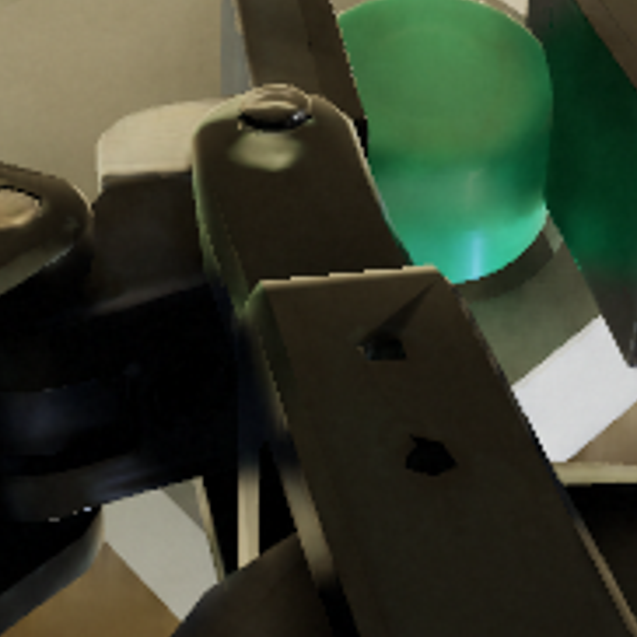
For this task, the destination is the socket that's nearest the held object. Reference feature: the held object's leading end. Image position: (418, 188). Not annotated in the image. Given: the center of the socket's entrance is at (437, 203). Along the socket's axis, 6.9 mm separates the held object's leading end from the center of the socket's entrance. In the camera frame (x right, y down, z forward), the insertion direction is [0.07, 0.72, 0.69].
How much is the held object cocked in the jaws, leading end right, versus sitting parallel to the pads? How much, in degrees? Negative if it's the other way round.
+3

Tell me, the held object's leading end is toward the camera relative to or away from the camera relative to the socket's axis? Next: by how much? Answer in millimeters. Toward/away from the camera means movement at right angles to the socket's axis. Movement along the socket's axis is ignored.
toward, 4 mm

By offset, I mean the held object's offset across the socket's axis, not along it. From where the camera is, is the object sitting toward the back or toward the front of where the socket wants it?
front
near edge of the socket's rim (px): (430, 304)
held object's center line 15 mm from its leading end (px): (426, 72)
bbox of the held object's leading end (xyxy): [290, 99, 549, 287]
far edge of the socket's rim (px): (444, 112)
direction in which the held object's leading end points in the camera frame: [0.07, 0.73, 0.68]
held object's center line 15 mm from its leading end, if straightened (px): (426, 74)
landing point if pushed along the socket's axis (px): (414, 236)
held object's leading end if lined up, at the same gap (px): (441, 155)
